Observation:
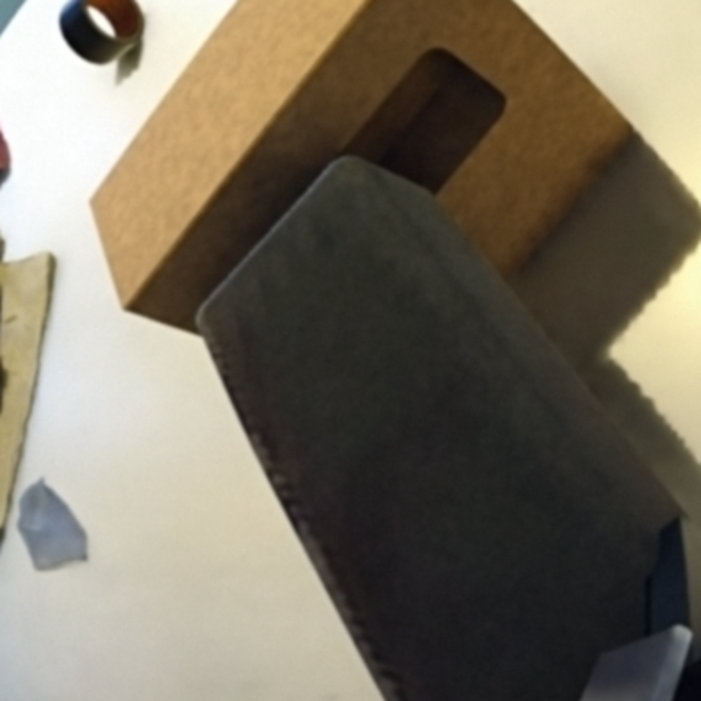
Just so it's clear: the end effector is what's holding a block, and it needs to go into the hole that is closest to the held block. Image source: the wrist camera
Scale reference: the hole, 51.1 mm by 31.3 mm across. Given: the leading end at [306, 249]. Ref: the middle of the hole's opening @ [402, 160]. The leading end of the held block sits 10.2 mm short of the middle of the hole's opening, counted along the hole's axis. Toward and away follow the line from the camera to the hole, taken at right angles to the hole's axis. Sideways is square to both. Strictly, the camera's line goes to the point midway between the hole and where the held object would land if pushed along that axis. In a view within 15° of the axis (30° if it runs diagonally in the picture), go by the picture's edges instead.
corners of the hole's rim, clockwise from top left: [434, 34], [513, 102], [374, 266], [281, 222]
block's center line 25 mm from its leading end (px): [362, 341]
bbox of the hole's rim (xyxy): [281, 34, 513, 266]
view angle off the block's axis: 53 degrees
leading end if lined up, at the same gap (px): [425, 185]
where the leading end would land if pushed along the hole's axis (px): [288, 221]
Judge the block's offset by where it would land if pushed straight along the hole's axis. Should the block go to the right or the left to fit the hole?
It should go to the right.
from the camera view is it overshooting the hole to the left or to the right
to the left
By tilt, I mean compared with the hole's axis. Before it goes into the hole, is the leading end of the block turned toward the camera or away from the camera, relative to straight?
toward
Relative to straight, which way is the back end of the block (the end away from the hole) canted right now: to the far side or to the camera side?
Far side
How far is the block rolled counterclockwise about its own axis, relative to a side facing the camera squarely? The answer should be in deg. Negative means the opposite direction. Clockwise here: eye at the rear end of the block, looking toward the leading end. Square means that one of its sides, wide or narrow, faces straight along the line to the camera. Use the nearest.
27
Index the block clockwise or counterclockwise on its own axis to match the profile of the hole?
clockwise
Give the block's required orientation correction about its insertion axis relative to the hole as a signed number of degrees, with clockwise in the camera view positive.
2°
